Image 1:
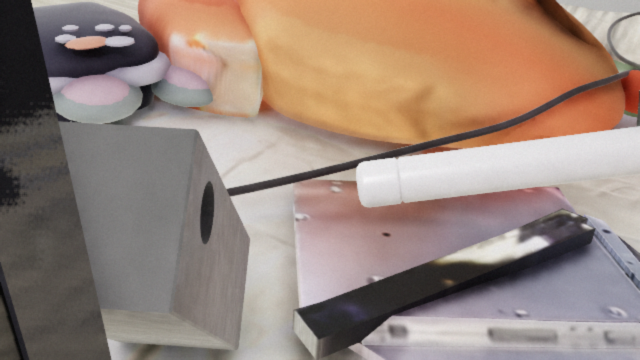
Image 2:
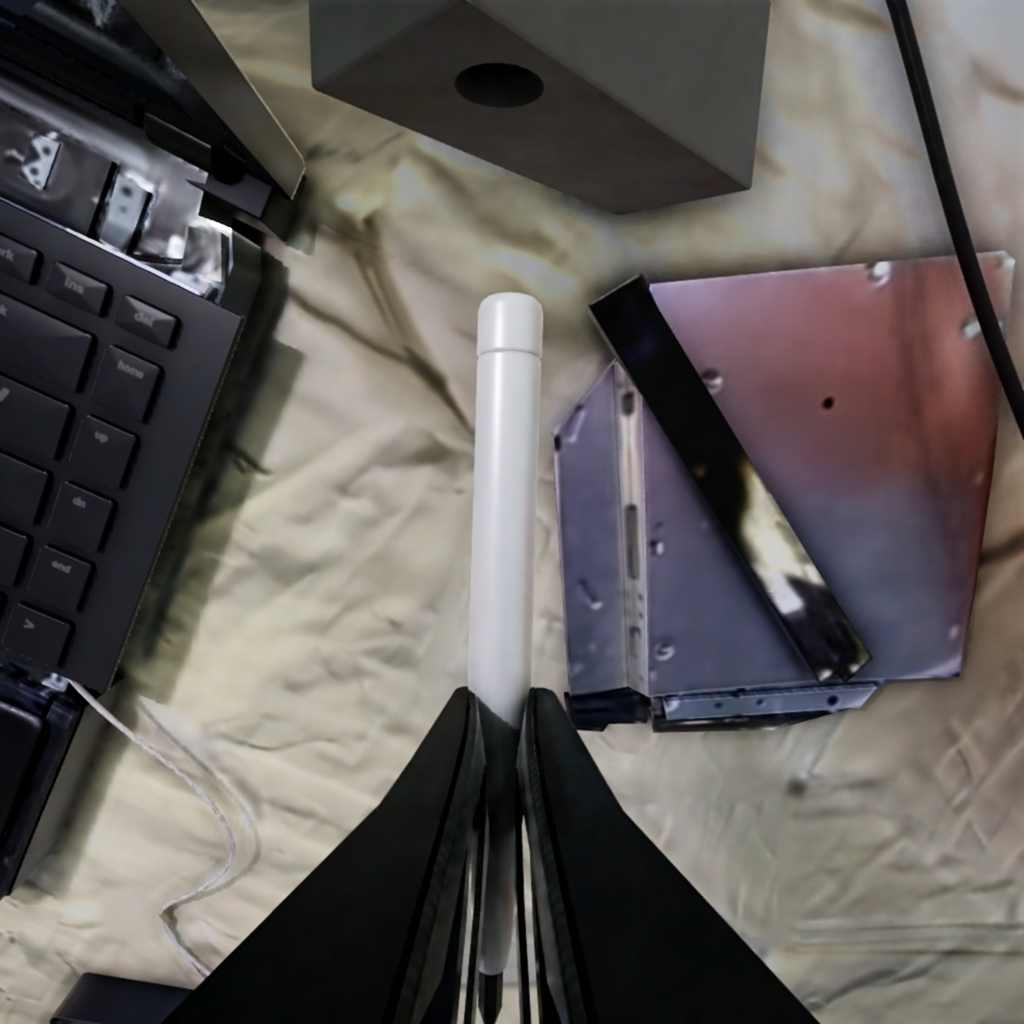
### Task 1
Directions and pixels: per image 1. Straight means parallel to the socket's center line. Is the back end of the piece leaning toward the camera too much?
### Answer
Yes
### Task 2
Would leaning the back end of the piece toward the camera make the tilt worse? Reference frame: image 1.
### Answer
Yes
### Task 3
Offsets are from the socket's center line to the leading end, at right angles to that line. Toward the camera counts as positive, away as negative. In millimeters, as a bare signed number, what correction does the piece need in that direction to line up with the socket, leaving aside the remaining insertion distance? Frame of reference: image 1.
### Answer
-1
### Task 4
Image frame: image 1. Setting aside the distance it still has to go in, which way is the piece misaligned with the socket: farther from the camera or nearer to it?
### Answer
Nearer
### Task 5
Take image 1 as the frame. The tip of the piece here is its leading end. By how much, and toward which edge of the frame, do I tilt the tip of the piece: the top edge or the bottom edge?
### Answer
10° toward the top edge
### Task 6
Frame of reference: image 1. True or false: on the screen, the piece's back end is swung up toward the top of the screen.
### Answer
True
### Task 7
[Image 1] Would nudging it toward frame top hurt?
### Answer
Yes
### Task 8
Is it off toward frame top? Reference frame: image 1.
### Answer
Yes
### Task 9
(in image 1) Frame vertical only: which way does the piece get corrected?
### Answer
Toward the bottom
